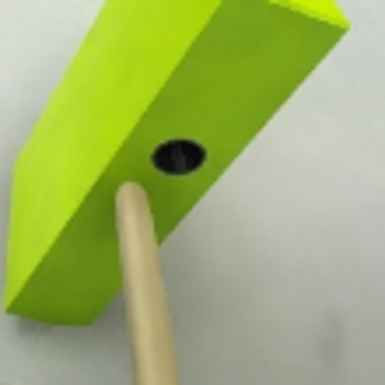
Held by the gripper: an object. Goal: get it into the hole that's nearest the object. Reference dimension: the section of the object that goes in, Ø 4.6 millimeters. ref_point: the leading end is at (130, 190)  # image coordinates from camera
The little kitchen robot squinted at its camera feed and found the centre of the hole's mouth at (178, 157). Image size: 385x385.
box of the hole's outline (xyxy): [154, 140, 202, 173]
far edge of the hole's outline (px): (181, 172)
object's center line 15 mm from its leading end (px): (144, 295)
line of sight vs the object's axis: 49°
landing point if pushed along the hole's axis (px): (129, 180)
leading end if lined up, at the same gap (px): (180, 166)
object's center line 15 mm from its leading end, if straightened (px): (145, 299)

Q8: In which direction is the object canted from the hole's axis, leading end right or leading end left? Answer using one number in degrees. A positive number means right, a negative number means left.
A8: 0

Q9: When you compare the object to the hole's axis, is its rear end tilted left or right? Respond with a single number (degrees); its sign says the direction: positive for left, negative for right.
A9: 0

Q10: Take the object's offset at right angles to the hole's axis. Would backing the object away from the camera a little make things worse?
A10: Yes

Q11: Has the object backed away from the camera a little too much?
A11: Yes
